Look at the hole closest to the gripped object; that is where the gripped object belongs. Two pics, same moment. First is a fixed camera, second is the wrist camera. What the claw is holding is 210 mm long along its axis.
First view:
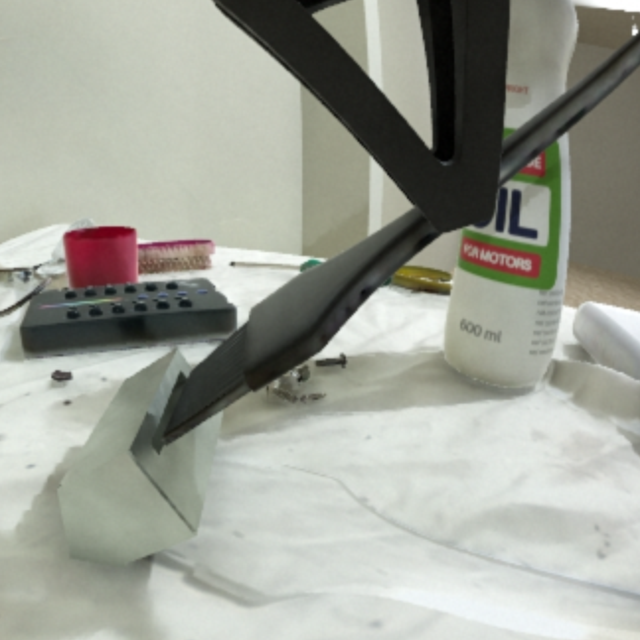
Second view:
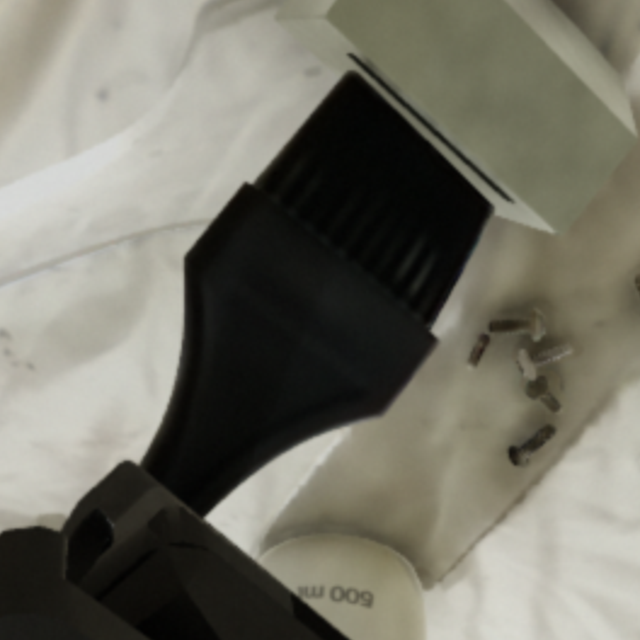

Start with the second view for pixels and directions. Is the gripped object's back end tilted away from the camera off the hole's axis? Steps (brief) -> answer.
If it were straight, the gripped object would be seen about 79° from end-on
It's seen about 72° from end-on
Its back end leans 79 - 72 = 7° toward the camera, so its leading end points away from the camera
So: No
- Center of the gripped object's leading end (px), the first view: (178, 404)
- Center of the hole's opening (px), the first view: (172, 407)
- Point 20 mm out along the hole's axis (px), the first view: (231, 374)
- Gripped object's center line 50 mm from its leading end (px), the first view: (323, 298)
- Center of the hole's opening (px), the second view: (434, 131)
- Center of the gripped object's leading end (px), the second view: (428, 140)
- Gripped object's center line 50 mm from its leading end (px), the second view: (271, 353)
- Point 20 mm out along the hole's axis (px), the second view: (369, 217)
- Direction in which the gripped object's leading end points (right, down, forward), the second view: [0.59, -0.81, 0.00]
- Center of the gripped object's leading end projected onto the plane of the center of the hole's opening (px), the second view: (434, 132)
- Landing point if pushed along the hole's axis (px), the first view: (172, 407)
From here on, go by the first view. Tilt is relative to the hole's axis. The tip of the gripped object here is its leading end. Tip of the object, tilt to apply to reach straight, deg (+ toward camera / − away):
4°
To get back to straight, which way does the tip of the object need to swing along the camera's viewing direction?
Toward the camera
